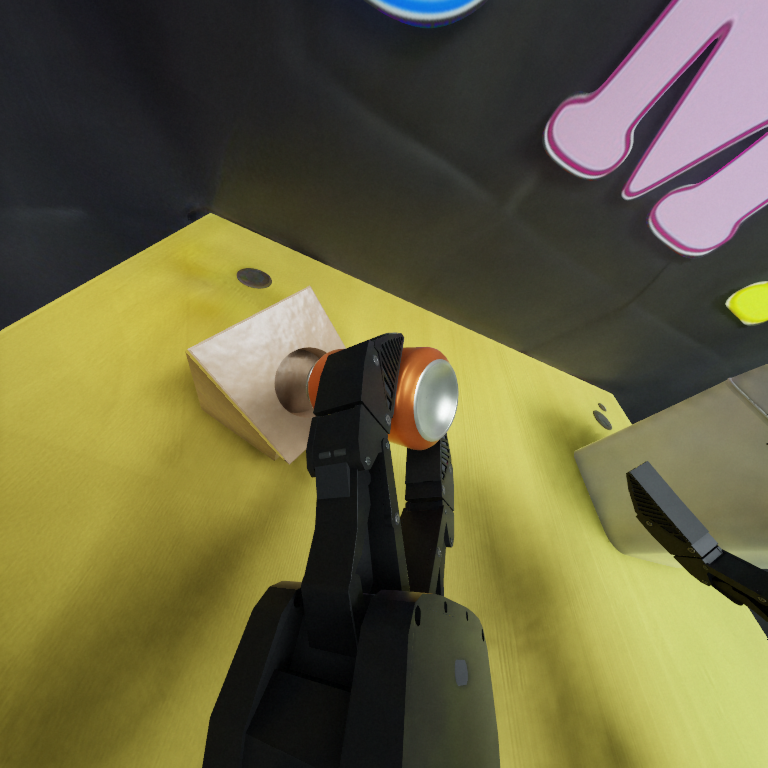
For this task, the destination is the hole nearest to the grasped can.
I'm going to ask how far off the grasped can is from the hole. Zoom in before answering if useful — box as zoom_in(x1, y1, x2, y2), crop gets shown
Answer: zoom_in(180, 220, 490, 530)
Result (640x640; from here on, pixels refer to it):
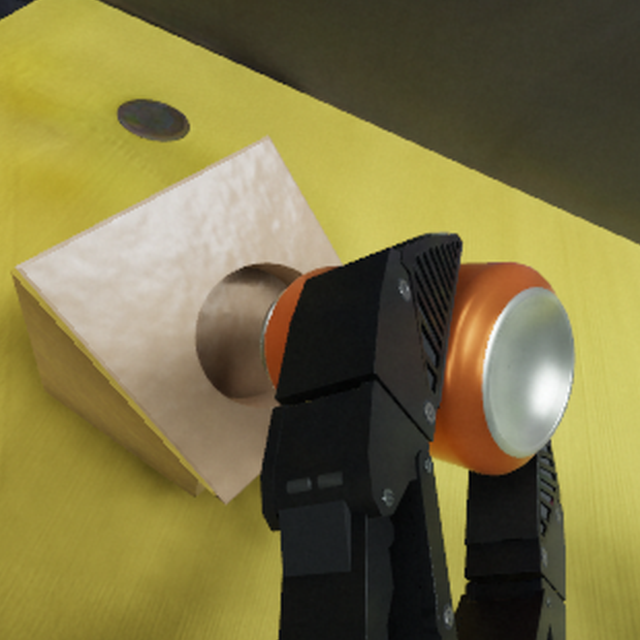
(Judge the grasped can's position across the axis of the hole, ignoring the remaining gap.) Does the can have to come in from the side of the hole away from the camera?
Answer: Yes
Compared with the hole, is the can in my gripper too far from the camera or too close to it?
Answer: It's too far from the camera.
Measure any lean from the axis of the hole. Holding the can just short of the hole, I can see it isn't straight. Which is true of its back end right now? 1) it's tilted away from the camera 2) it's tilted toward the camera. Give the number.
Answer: 1
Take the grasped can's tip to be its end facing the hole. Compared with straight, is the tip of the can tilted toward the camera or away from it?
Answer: The tip is tilted 7° toward the camera.
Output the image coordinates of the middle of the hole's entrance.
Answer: (271, 336)
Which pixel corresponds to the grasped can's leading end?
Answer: (313, 340)
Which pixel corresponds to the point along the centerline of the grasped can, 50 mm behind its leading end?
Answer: (388, 351)
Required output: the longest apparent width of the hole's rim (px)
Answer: 146 px
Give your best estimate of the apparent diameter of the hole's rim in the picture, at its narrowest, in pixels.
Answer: 138 px
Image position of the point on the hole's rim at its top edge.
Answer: (280, 264)
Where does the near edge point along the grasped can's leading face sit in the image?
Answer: (259, 333)
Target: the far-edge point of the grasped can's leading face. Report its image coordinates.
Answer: (359, 346)
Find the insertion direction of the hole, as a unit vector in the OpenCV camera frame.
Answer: [-0.64, -0.06, 0.76]
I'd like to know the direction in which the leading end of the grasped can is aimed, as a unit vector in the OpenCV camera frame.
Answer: [-0.72, -0.08, 0.68]
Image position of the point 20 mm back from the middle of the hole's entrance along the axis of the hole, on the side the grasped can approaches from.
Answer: (289, 338)
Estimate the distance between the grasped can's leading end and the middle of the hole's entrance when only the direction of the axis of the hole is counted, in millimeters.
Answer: 27.4 mm
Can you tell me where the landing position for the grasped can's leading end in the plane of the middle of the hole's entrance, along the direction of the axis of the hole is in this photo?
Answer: (286, 337)
